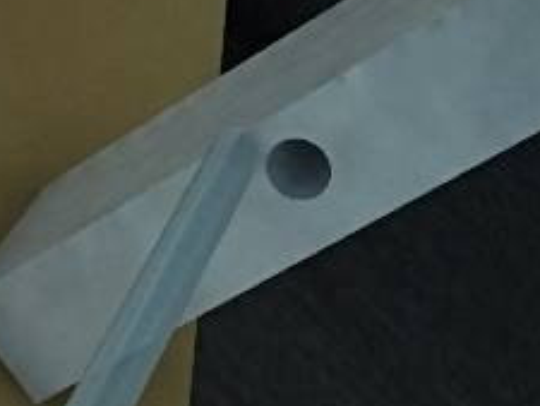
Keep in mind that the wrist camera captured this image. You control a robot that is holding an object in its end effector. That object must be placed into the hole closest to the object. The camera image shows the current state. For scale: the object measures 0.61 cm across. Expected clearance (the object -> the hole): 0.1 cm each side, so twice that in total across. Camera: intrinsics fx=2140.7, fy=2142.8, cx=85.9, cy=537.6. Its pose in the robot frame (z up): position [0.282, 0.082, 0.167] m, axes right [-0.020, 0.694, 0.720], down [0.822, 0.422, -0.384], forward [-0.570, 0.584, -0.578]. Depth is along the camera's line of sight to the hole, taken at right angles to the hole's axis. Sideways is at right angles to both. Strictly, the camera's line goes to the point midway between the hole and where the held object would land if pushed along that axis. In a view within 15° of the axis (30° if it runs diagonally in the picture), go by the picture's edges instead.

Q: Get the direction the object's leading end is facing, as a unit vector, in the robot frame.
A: [-0.91, 0.41, -0.02]
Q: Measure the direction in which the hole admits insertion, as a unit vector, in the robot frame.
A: [-0.90, 0.43, 0.00]
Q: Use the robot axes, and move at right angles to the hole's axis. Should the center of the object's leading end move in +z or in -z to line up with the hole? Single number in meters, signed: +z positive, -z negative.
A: 0.0049
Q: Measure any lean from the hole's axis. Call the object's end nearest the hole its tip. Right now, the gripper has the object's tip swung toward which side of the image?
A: Left
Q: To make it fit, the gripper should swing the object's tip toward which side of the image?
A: Right
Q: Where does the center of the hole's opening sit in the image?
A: [298, 169]
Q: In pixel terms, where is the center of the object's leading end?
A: [237, 150]
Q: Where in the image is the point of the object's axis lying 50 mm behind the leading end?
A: [125, 358]
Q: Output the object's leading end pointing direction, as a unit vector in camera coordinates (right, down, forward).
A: [0.29, -0.57, 0.77]
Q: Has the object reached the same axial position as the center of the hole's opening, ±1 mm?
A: yes
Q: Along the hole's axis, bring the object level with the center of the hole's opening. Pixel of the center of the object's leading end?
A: [237, 150]
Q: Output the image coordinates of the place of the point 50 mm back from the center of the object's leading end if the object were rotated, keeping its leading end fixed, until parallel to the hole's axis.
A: [110, 354]
